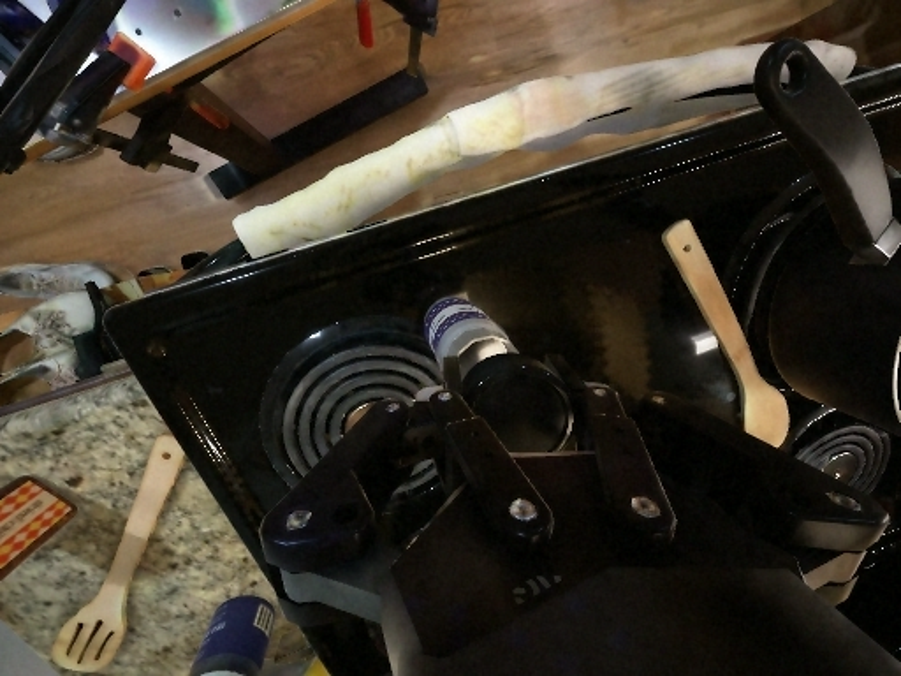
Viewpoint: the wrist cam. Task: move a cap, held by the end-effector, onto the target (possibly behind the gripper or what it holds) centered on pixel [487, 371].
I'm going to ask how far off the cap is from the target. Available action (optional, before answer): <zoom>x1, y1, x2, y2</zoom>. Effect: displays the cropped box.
<zoom>410, 280, 620, 490</zoom>
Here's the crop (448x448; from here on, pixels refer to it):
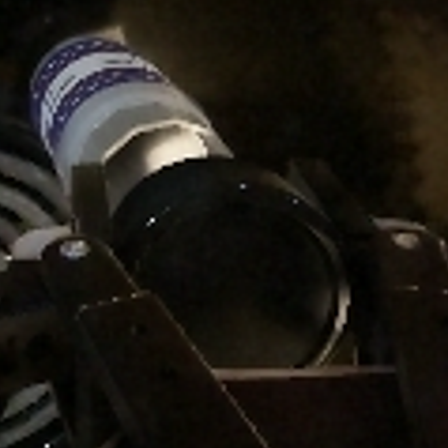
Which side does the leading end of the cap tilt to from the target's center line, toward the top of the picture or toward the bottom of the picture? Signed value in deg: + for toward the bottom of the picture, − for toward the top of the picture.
4
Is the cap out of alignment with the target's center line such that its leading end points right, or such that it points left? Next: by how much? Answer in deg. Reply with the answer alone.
right, 8°
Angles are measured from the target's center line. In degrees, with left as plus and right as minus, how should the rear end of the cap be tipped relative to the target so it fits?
-8°
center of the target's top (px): [165, 195]
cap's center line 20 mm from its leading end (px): [230, 300]
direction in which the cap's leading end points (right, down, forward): [-0.04, -0.21, 0.98]
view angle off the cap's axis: 25°
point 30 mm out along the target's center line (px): [206, 248]
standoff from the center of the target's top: 30 mm
